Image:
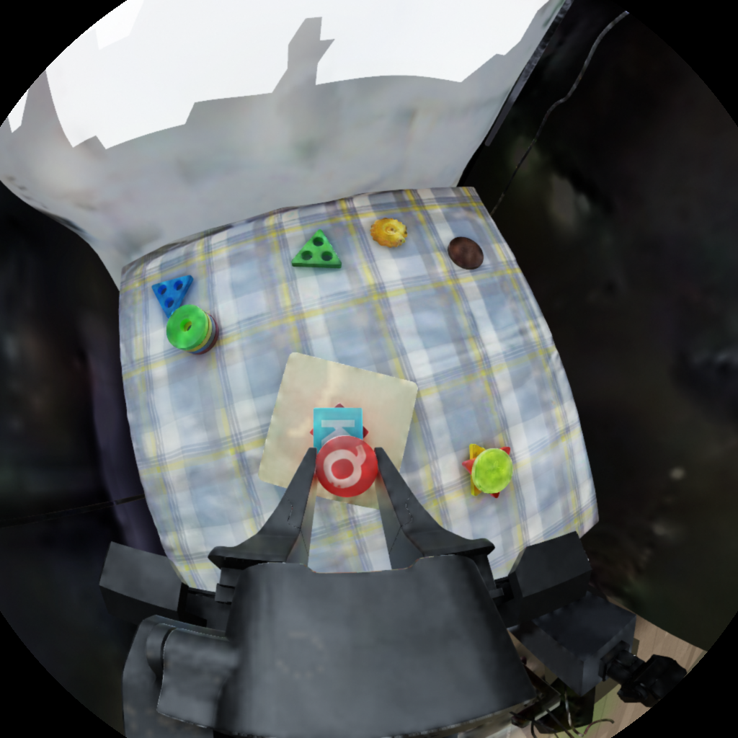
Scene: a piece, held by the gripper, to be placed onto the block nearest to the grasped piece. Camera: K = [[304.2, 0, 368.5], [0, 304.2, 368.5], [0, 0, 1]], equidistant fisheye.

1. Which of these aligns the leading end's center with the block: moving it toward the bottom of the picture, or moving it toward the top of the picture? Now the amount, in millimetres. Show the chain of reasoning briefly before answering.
Leading end at x=344, y=461, block at x=338, y=432
Gap along the axis ≈ 2.1 mm
Pushed straight on, it lands at x=344, y=461
Its miss has a component of 28.6 px toward the bottom of the picture
Scale that way ≈ 1.71 px/mm
Offset = 28.6 / 1.71 = 16.7 mm
=> up, 16.7 mm
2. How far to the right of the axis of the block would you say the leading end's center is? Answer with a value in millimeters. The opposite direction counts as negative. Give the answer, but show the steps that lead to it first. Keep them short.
Leading end at x=344, y=461, block at x=338, y=432
Gap along the axis ≈ 2.1 mm
Pushed straight on, it lands at x=344, y=461
Its miss has a component of 6.6 px right
Scale that way ≈ 1.73 px/mm
Offset = 6.6 / 1.73 = 3.8 mm
=> 3.8
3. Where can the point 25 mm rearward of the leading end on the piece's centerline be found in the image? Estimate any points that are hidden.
x=346, y=466
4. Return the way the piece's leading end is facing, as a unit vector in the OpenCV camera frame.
[-0.11, 0.21, 0.97]
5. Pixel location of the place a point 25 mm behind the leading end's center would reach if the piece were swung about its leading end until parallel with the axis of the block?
x=346, y=466
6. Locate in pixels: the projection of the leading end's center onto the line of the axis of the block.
x=338, y=432
